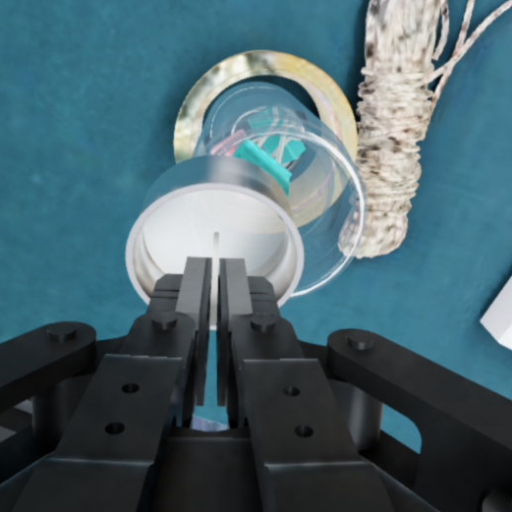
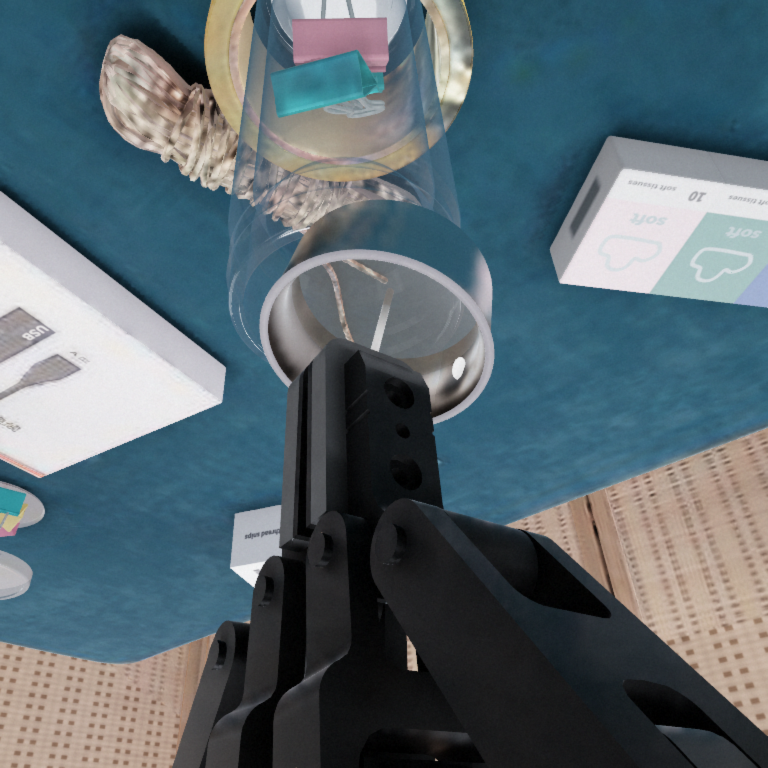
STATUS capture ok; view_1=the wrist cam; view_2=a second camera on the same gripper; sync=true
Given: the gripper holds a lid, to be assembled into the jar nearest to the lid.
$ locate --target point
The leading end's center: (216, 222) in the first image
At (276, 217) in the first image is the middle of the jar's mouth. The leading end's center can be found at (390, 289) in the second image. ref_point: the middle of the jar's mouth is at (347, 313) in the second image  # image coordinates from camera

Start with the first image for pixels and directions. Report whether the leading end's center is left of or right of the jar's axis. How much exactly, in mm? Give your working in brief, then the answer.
Leading end at (216, 222), jar at (276, 217)
Gap along the axis ≈ 8.2 mm
Pushed straight in, it lands at (217, 215)
Its miss has a component of 58.5 px left
Scale that way ≈ 3.02 px/mm
Offset = 58.5 / 3.02 = 19.4 mm
So: left, 19.4 mm
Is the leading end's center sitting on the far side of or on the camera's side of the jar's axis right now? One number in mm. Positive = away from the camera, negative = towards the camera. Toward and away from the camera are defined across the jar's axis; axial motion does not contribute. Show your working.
The first image: leading end at (216, 222), jar at (276, 217)
The second image: leading end at (390, 289), jar at (347, 313)
Let g be the gap along the axis, d the offset away from the first image's camera, and s the offset to the right in the first image
s ≈ -19.4 mm
In the first image it looks -2.6 mm out along the axis: 0.29 g + 0.94 d + 0.16 s = -2.6
In the second image it looks -5.4 mm out along the axis: 0.73 g - 0.3 d + 0.62 s = -5.4
Solving: g = 8.3 mm, d = -2.0 mm
So: -2.0
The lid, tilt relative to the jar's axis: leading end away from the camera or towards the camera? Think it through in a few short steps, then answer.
If it were straight, the lid would be seen about 17° from end-on
It's seen about 32° from end-on
Its tail end leans 32 - 17 = 15° away from the camera, so its leading end points towards the camera
So: towards
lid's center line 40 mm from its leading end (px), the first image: (213, 304)
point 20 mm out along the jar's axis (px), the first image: (280, 236)
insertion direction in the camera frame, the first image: [-0.03, -0.27, 0.96]
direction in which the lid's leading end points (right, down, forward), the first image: [-0.04, -0.50, 0.86]
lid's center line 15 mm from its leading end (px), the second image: (379, 330)
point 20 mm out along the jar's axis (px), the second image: (349, 373)
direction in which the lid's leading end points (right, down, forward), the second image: [0.17, -0.70, 0.69]
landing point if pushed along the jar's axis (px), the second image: (388, 265)
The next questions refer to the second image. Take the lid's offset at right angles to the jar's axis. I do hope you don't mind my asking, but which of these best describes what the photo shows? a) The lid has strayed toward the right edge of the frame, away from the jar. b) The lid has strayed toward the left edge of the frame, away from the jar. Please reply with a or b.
a
